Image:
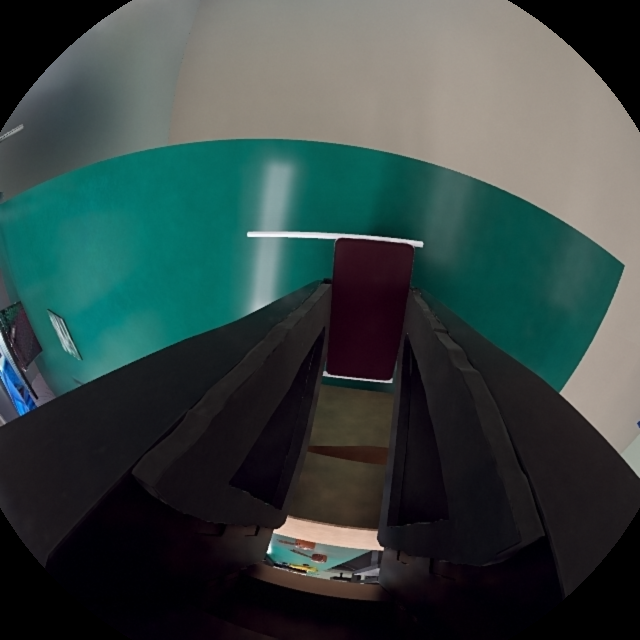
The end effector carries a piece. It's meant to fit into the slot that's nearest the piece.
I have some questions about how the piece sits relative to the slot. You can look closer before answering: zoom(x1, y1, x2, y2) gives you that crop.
zoom(140, 210, 480, 550)
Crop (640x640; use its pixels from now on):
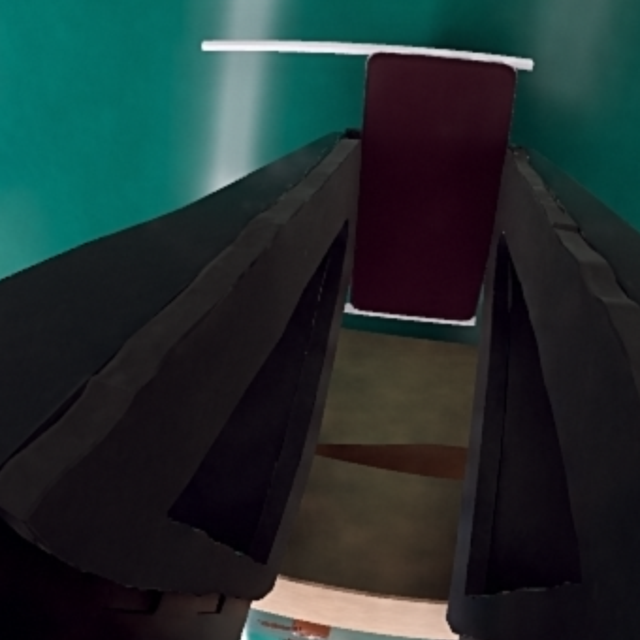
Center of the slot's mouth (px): (420, 458)
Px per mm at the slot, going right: 4.8
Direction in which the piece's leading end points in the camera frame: [-0.06, 0.96, 0.29]
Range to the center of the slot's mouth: 10.4 cm
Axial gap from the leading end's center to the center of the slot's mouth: 32.6 mm
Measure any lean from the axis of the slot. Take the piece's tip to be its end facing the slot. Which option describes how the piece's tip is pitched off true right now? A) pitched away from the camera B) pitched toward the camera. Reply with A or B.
B
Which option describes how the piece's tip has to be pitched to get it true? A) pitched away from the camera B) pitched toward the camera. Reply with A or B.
A
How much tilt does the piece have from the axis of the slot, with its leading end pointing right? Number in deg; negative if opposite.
0
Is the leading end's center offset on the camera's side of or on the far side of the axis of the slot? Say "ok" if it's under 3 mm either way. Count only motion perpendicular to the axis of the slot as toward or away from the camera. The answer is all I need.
Far side
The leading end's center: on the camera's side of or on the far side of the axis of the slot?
Far side
